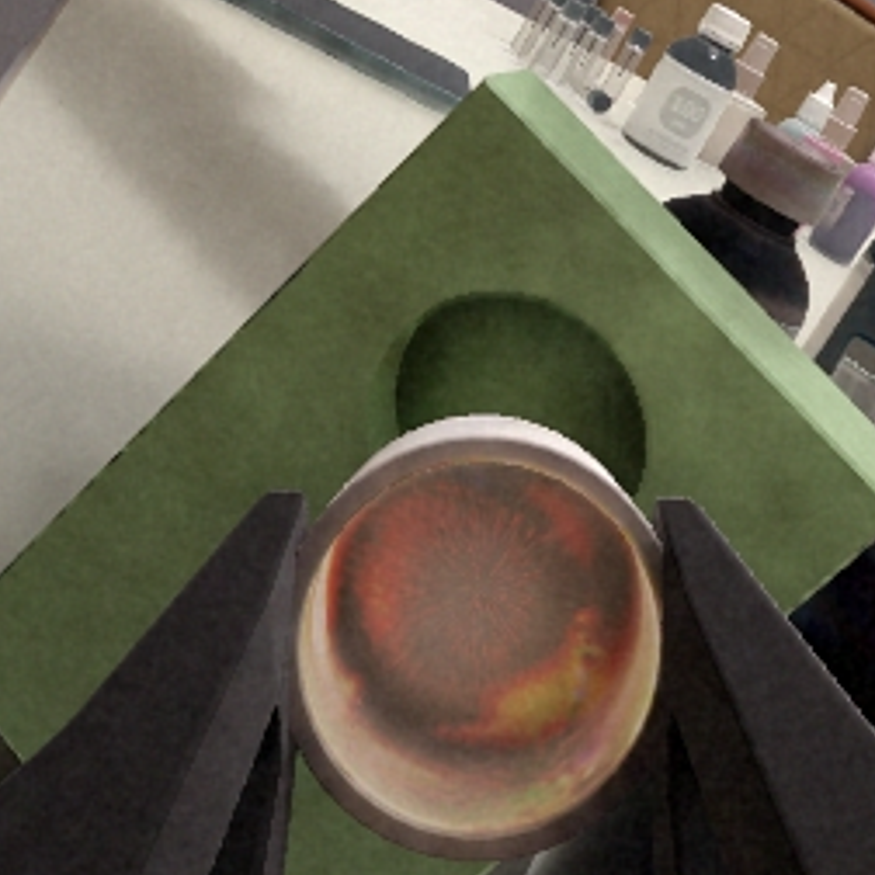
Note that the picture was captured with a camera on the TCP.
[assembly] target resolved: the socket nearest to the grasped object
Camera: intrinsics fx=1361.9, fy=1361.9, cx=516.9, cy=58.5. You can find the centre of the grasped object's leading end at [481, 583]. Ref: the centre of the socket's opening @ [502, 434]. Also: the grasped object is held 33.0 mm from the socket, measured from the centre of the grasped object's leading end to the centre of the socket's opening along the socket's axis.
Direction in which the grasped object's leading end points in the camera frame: [-0.02, 0.10, 0.99]

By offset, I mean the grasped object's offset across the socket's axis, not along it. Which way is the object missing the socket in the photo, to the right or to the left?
It's missing it to the right.
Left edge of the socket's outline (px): [366, 423]

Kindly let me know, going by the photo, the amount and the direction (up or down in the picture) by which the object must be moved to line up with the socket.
Up, 2.1 mm

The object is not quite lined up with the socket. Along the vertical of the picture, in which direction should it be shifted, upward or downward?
Upward

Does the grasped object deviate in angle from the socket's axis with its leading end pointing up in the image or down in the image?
Down

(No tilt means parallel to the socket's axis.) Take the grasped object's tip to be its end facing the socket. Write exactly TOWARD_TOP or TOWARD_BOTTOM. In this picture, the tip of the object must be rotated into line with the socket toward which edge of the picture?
TOWARD_TOP

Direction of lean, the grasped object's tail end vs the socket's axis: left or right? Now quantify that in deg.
Right, 15.4 degrees

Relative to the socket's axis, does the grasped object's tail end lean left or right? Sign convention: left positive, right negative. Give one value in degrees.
-15.4
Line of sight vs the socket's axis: 22.5 degrees
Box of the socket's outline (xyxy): [366, 290, 645, 578]
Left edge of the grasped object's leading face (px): [313, 579]
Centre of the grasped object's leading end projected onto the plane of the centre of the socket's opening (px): [565, 459]
